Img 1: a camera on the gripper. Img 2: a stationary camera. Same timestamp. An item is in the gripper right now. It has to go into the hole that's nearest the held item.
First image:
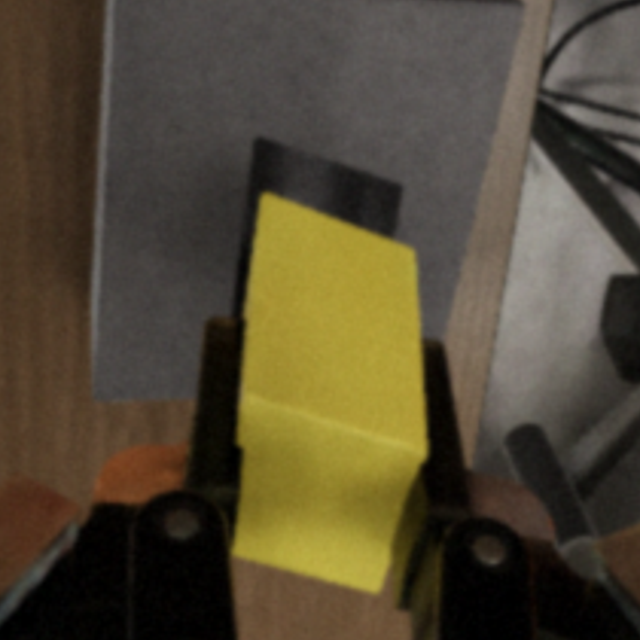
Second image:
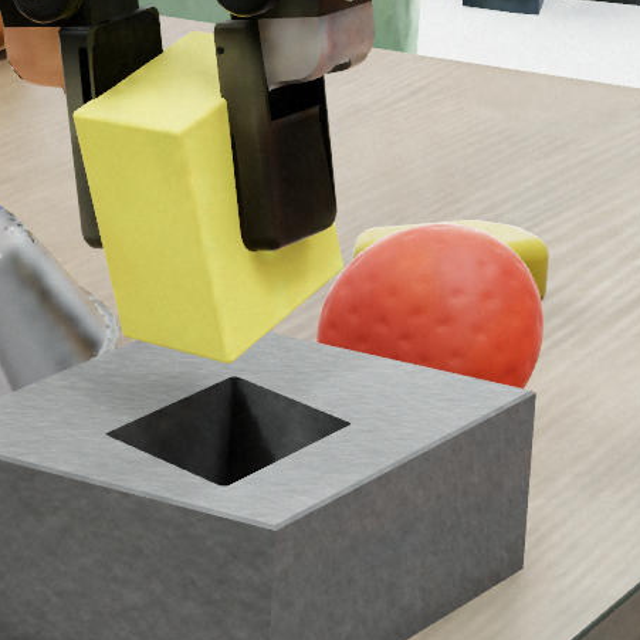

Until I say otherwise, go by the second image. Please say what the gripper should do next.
Tilt the item's rear end 14.1 degrees to the right and 4.7 degrees away from the viewer, pivoting on its leading end. Move the item 5.7 mm toward the viewer. Then slide it straight in.
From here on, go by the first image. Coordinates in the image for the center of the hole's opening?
(316, 254)
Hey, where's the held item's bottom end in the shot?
(323, 299)
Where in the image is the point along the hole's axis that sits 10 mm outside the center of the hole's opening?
(325, 286)
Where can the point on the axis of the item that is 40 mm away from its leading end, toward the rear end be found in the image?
(318, 504)
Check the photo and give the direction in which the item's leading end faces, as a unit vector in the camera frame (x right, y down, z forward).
[-0.01, -0.65, 0.76]
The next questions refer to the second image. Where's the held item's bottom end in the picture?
(234, 303)
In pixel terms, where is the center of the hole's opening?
(229, 428)
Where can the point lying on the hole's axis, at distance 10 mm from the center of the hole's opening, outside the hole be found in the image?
(232, 371)
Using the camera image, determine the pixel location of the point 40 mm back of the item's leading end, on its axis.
(186, 80)
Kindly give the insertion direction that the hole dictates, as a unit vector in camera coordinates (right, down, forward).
[-0.04, 0.96, 0.26]
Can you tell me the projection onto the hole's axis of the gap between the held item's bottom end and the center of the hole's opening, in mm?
20.2 mm
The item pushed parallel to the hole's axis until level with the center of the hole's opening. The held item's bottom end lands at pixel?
(229, 418)
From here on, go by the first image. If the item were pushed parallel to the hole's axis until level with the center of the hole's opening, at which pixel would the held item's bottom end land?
(303, 233)
